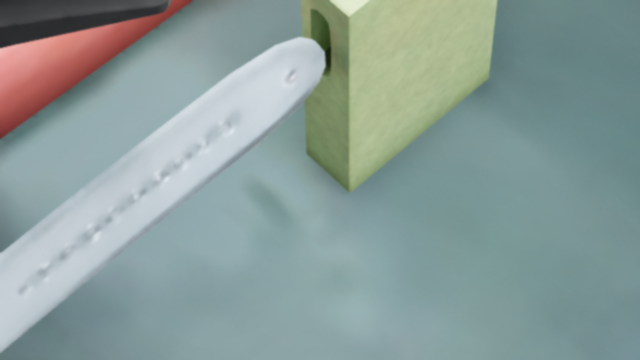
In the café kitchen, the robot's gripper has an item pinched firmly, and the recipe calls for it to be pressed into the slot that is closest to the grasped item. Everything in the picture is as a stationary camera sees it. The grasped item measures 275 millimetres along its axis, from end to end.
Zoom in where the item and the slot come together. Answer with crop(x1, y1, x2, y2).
crop(60, 0, 370, 310)
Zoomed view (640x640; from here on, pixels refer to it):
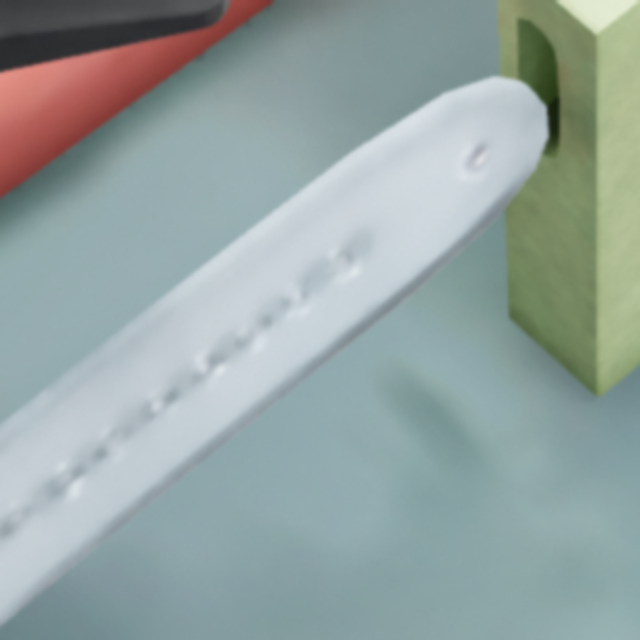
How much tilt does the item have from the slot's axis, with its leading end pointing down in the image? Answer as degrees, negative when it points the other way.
0
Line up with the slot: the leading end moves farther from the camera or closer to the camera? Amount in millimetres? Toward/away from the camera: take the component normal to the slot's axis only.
farther, 3.1 mm
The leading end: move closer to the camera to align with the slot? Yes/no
no
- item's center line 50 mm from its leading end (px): (204, 363)
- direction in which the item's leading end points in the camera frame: [0.73, -0.59, 0.35]
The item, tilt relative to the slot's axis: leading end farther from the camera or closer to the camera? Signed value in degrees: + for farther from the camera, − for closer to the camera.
1
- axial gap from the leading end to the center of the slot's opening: 2.2 mm
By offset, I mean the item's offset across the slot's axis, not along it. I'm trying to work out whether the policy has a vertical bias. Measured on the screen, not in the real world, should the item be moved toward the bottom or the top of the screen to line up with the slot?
Top
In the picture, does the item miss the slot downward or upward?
It misses downward in the picture.
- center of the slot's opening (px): (539, 91)
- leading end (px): (540, 104)
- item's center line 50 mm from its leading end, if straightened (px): (205, 367)
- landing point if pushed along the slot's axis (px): (554, 93)
